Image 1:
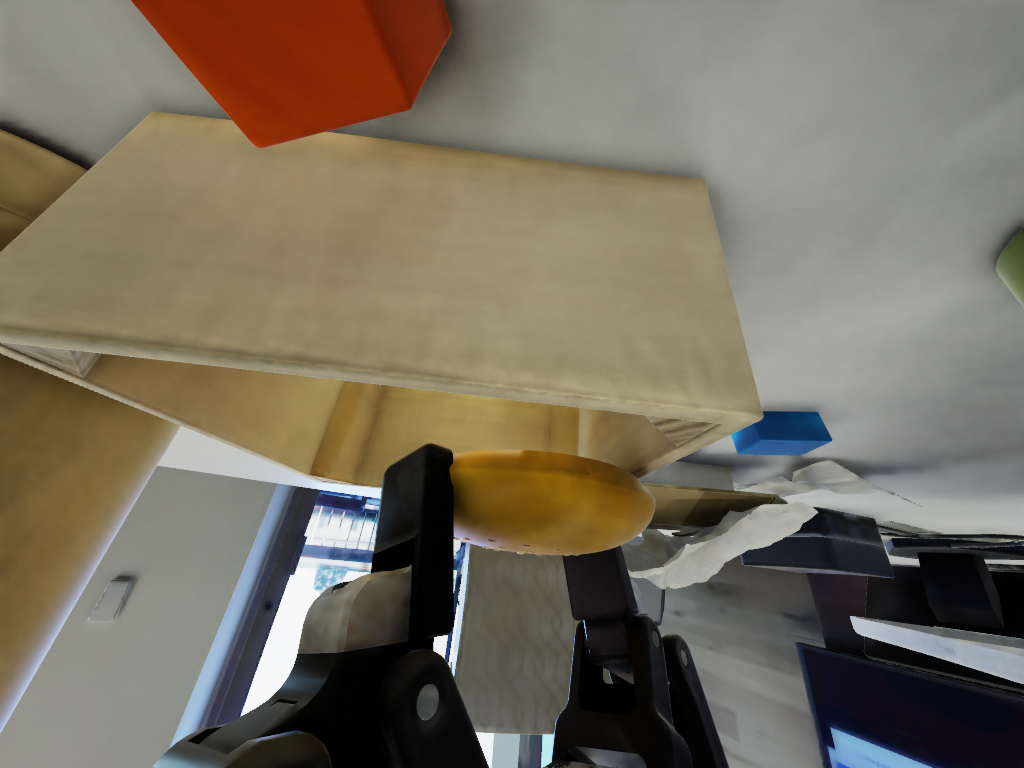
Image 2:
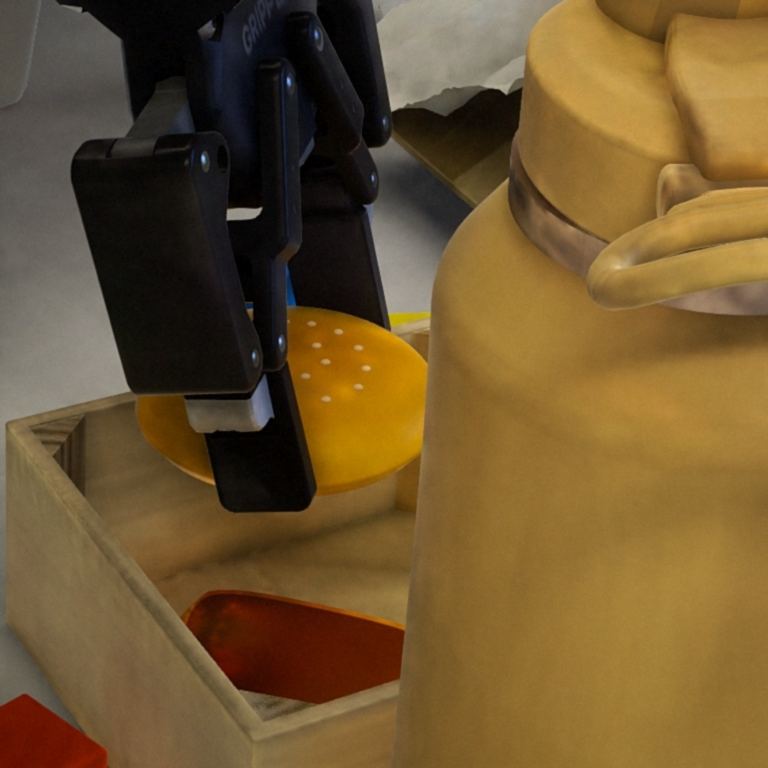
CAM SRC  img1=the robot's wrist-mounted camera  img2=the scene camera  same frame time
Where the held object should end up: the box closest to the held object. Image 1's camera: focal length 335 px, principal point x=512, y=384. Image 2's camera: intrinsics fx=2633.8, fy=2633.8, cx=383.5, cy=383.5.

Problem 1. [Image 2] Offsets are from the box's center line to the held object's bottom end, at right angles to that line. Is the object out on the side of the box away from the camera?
Yes

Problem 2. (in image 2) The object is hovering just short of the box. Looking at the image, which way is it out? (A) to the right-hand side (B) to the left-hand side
B

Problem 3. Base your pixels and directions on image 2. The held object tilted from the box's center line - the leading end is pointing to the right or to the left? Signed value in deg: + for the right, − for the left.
1

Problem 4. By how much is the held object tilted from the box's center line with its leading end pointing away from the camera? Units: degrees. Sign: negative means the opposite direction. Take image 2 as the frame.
0

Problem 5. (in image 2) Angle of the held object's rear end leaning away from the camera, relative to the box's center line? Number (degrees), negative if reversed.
0
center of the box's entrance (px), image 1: x=426, y=466
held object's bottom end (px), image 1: x=529, y=480
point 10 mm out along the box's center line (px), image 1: x=420, y=497
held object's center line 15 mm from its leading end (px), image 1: x=526, y=531
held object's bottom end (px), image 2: x=288, y=422
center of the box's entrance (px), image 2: x=372, y=497
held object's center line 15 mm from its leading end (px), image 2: x=290, y=370
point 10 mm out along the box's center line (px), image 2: x=375, y=462
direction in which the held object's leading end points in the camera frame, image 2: [-0.05, 0.85, 0.53]
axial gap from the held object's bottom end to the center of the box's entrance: 2 mm
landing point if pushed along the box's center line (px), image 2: x=288, y=429
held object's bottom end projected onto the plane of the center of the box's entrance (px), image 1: x=529, y=474

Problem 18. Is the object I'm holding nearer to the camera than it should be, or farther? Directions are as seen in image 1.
It's nearer than it should be.

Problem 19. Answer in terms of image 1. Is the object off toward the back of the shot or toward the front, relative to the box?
Toward the front

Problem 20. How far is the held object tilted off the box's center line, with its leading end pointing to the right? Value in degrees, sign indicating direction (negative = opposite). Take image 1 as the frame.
-1
